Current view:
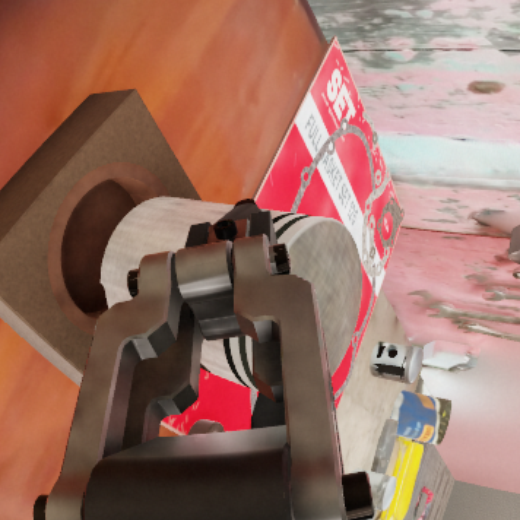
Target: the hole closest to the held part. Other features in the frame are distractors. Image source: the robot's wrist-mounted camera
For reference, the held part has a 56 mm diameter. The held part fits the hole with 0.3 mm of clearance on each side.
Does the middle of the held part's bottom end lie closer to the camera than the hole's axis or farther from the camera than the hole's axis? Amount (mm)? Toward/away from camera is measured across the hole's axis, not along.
Farther, 8.2 mm
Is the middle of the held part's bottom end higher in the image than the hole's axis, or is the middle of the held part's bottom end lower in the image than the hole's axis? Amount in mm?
Lower, 4.3 mm
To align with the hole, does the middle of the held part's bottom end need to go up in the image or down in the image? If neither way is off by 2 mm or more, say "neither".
Up
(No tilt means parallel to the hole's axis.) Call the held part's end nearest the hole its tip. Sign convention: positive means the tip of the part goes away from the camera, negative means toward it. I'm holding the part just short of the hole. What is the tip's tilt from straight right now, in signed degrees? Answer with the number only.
4
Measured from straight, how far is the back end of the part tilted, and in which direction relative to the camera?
4°, toward the camera
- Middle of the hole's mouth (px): (121, 250)
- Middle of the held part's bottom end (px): (161, 270)
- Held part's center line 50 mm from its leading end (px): (266, 299)
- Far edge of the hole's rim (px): (169, 261)
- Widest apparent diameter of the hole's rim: 147 px
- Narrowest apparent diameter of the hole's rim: 109 px
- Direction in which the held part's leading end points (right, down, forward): [-0.78, -0.10, 0.61]
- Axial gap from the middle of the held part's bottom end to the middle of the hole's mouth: 15.6 mm
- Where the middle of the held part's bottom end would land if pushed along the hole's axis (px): (133, 264)
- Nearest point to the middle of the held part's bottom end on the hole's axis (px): (148, 256)
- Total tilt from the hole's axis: 4 degrees
